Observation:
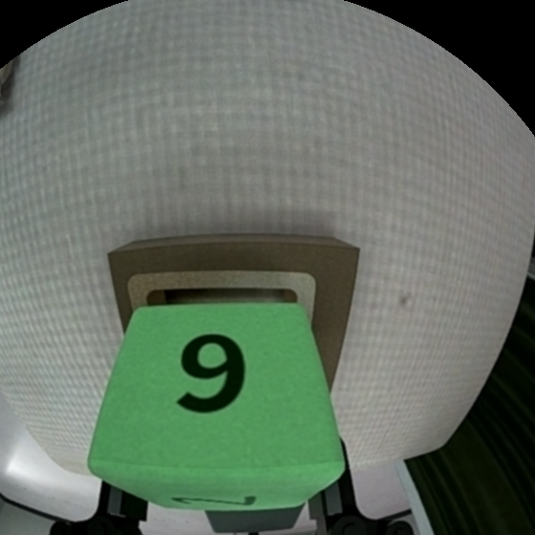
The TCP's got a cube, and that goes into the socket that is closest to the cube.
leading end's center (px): x=224, y=355
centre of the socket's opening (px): x=224, y=351
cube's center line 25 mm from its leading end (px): x=223, y=398
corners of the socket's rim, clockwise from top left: x=145, y=290, x=300, y=286, x=286, y=398, x=168, y=401
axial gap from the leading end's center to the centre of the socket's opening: 12.0 mm
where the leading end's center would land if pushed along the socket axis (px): x=224, y=343
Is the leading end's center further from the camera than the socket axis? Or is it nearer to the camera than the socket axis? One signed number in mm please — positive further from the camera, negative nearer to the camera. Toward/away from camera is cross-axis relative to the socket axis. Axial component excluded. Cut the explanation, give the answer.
-5.5
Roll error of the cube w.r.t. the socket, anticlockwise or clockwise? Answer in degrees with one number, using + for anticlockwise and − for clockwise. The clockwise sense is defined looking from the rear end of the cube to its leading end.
1
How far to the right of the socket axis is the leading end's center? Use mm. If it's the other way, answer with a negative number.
-0.3
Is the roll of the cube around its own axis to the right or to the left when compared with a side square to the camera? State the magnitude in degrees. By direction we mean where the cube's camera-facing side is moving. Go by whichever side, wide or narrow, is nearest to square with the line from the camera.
left, 5 deg
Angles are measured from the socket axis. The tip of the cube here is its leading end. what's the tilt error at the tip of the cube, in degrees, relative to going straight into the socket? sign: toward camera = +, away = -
+16°
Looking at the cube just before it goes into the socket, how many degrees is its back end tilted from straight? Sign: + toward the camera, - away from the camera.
-16°
